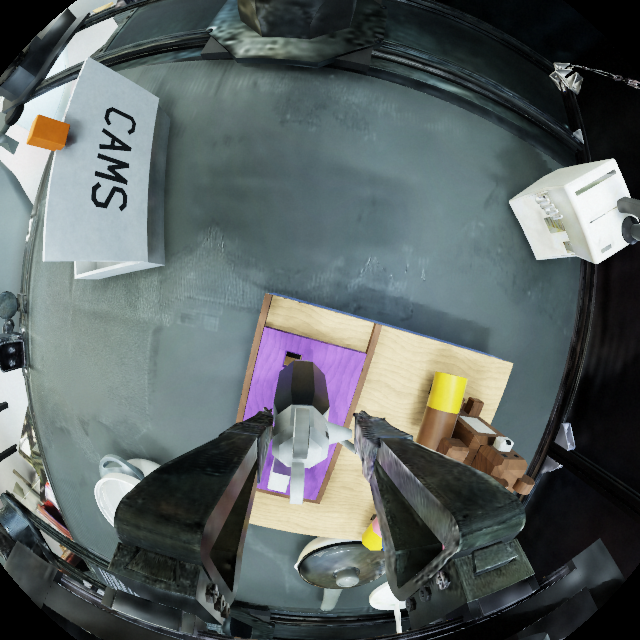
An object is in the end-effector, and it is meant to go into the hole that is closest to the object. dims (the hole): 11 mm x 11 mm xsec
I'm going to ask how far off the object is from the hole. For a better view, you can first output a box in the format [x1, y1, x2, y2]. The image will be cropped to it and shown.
[250, 310, 350, 410]
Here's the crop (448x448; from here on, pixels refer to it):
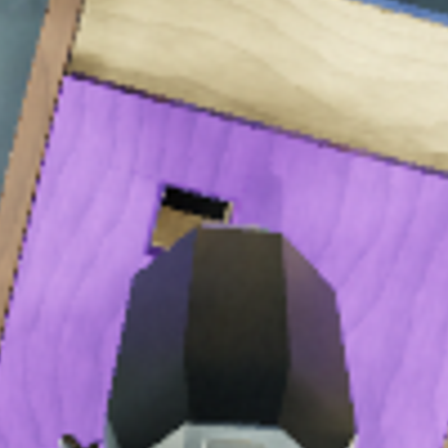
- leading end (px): [233, 246]
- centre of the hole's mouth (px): [190, 229]
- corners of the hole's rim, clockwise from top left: [162, 183], [236, 203], [217, 274], [144, 254]
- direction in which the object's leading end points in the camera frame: [-0.05, -0.25, 0.97]
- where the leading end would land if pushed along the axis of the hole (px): [234, 231]

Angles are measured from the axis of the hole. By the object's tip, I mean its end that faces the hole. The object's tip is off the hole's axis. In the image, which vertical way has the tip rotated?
Up

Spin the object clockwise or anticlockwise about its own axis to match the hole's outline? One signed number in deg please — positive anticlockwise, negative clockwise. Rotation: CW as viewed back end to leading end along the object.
-11

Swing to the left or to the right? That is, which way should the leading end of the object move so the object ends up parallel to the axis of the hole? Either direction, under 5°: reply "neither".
neither
